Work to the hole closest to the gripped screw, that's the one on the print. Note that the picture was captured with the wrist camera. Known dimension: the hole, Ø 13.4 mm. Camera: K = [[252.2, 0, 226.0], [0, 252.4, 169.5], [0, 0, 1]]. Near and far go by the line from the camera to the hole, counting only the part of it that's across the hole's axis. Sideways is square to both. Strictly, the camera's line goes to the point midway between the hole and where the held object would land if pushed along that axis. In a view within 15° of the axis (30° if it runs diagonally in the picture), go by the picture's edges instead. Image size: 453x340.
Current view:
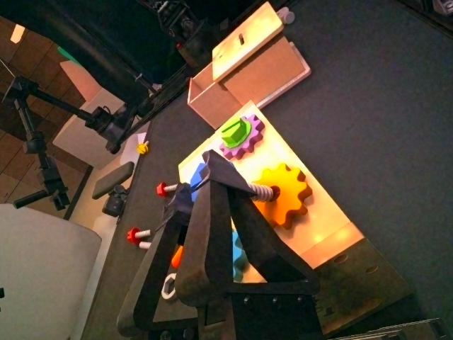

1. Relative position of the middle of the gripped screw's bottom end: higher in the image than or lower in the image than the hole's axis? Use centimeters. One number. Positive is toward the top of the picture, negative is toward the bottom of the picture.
-0.24
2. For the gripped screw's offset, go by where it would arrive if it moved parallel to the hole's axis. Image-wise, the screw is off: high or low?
Low
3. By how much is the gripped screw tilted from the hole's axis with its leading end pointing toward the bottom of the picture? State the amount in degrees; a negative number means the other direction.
-20
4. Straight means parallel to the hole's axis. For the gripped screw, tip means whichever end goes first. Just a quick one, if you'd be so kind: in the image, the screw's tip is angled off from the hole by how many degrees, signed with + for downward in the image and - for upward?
-20°
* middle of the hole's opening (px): [272, 193]
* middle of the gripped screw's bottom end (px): [267, 193]
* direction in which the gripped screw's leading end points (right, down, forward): [0.75, 0.17, 0.64]
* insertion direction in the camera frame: [0.63, 0.52, 0.58]
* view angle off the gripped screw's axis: 40°
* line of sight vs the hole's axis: 44°
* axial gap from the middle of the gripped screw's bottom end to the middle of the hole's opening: 0.39 cm
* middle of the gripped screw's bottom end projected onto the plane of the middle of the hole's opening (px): [270, 196]
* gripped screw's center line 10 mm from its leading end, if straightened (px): [260, 187]
